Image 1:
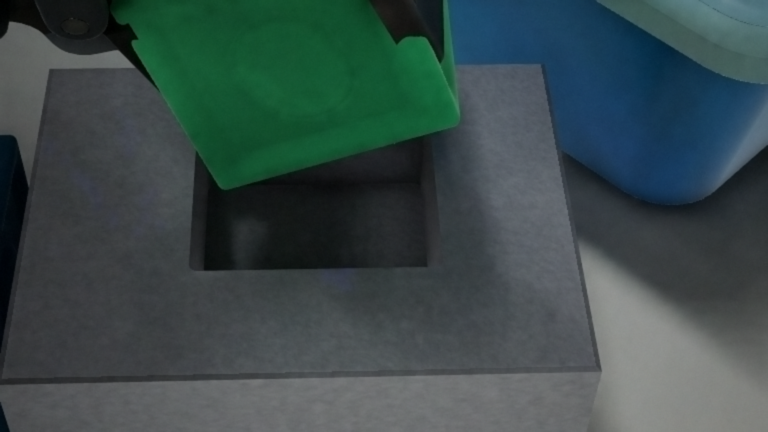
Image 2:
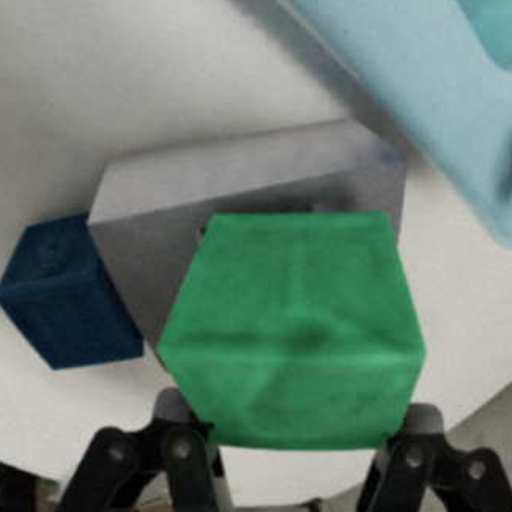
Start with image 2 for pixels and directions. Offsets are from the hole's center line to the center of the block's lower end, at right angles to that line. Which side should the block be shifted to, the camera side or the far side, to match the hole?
The far side, 10.3 mm.
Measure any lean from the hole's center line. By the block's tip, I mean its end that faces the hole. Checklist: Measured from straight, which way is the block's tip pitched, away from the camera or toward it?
The tip is pitched 7° away from the camera.
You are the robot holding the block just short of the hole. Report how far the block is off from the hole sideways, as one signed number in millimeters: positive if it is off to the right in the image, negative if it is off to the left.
+8.0 mm
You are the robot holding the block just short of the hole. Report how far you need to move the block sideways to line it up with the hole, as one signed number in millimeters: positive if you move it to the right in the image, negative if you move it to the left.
-8.0 mm
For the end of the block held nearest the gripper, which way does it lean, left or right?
left
